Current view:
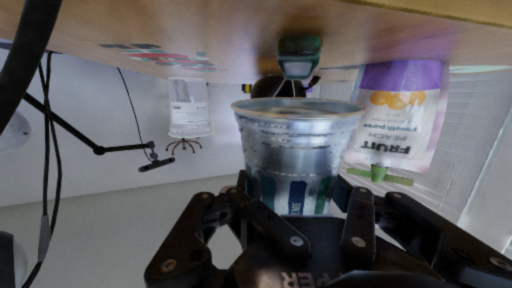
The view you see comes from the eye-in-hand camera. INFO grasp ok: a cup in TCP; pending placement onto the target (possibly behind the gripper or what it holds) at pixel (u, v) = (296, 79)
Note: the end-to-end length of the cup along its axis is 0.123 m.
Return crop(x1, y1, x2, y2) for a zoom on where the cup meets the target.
crop(230, 0, 420, 190)
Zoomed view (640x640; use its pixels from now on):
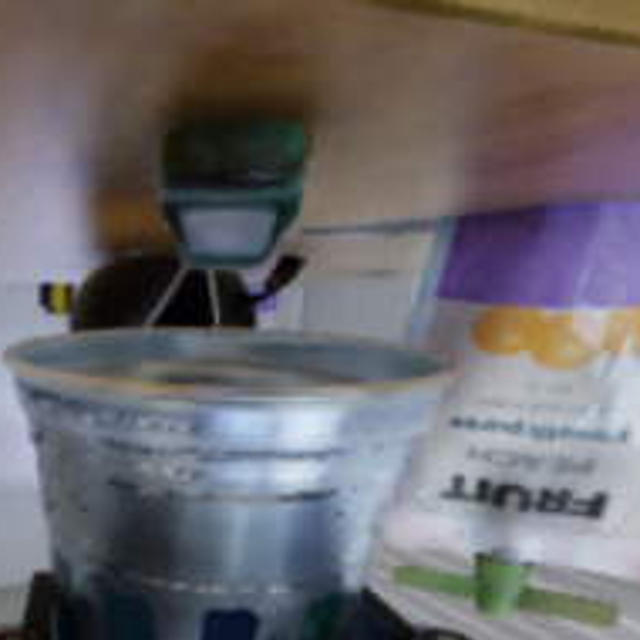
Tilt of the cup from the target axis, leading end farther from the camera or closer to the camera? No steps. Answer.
closer
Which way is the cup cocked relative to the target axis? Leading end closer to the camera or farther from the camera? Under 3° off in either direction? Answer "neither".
closer
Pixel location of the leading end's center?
(214, 346)
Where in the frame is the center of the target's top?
(223, 268)
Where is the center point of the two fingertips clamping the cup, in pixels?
(183, 589)
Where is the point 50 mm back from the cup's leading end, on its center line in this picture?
(198, 543)
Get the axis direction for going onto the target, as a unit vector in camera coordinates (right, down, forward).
[0.02, -0.96, -0.29]
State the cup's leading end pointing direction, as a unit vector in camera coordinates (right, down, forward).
[0.00, -0.93, -0.36]
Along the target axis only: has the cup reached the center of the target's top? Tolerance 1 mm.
no
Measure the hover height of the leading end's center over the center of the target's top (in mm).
16.6 mm
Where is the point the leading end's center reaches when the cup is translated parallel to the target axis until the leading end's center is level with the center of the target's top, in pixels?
(221, 268)
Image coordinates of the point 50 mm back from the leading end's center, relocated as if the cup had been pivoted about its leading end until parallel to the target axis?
(197, 549)
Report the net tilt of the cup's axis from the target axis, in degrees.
4°
